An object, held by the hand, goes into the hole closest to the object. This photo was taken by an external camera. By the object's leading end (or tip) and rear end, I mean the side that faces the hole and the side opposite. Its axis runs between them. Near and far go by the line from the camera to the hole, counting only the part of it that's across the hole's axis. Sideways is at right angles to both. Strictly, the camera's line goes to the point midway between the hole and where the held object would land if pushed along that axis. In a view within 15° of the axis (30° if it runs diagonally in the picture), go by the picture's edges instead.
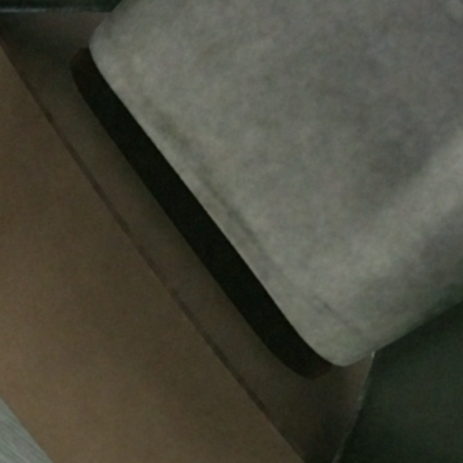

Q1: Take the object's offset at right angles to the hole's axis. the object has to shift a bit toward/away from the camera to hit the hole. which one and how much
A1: away, 3.0 mm

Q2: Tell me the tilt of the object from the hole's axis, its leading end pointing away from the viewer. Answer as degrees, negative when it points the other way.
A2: 0

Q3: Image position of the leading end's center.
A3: (230, 185)

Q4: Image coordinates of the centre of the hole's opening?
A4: (212, 198)

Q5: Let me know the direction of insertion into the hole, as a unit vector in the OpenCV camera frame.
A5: [-0.73, 0.55, 0.40]

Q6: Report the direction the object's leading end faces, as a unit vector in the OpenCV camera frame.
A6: [-0.73, 0.55, 0.41]

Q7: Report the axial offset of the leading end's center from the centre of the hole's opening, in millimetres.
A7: 5.2 mm

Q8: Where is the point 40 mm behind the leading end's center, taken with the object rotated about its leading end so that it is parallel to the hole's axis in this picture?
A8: (425, 35)

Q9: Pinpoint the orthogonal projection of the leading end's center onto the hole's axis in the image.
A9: (234, 181)

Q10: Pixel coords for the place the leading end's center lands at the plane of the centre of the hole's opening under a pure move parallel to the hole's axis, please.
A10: (207, 203)
